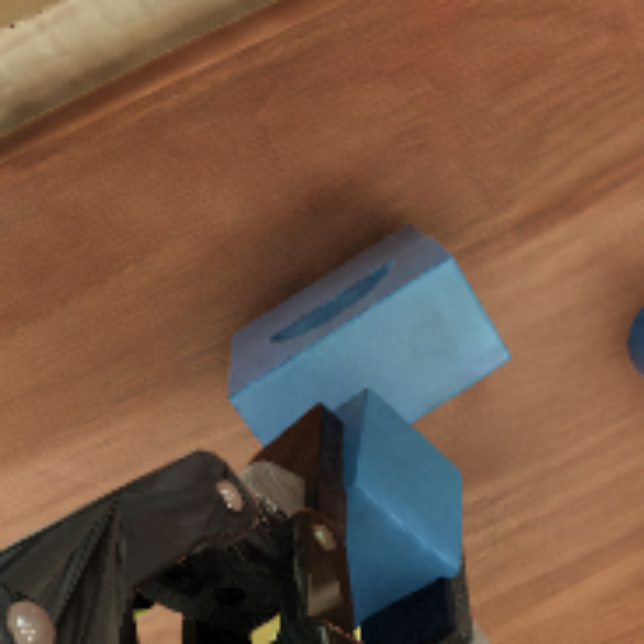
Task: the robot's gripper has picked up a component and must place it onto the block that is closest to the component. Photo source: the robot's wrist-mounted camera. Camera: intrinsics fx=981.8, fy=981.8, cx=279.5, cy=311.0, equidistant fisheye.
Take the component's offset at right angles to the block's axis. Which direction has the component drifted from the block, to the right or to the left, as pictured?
It has drifted to the left.
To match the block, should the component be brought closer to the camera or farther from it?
Closer
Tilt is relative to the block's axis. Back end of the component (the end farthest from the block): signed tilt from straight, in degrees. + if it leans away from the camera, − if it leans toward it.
14°
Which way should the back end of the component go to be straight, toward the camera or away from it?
Toward the camera, by 14°.
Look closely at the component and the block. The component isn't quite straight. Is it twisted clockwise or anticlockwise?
anticlockwise
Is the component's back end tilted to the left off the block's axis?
yes
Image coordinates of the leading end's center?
(364, 465)
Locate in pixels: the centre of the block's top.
(372, 379)
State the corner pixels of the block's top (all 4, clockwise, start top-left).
(226, 398), (452, 254), (515, 359), (296, 495)
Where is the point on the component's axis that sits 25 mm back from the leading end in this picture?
(351, 551)
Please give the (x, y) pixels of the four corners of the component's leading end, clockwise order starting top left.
(265, 457), (368, 384), (464, 471), (360, 536)
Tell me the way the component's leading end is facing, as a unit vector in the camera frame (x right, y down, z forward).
[0.16, -0.52, 0.84]
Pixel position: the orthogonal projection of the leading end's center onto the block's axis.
(387, 418)
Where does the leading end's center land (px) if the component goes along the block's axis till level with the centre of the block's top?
(352, 421)
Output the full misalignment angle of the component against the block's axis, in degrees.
21°
